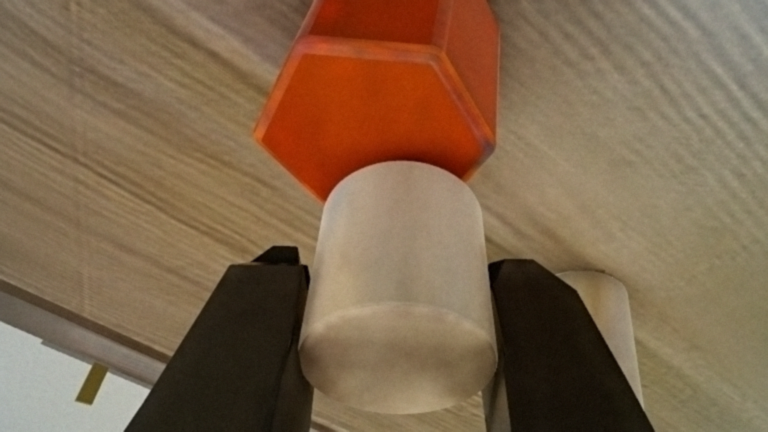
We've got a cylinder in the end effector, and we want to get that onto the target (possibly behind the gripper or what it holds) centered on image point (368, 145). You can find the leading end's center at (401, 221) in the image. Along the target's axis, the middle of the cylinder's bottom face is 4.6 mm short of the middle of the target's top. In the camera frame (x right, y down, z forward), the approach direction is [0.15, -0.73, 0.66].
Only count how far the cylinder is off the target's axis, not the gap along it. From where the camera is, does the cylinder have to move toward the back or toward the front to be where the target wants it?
front
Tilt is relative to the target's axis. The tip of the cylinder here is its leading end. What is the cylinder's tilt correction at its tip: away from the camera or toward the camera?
The tip needs 5° toward the camera.
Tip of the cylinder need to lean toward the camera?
Yes
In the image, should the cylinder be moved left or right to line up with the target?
Left
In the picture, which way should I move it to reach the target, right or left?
left
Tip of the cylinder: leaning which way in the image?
Left
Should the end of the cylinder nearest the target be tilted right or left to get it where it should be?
right
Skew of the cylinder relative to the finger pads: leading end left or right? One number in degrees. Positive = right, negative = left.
-1
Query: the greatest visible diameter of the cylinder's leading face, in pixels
158
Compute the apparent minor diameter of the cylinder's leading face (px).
114
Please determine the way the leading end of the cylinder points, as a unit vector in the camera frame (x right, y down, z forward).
[0.04, -0.69, 0.73]
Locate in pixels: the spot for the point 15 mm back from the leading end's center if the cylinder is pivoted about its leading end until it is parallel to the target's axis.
(389, 289)
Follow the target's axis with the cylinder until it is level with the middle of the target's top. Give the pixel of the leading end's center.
(405, 203)
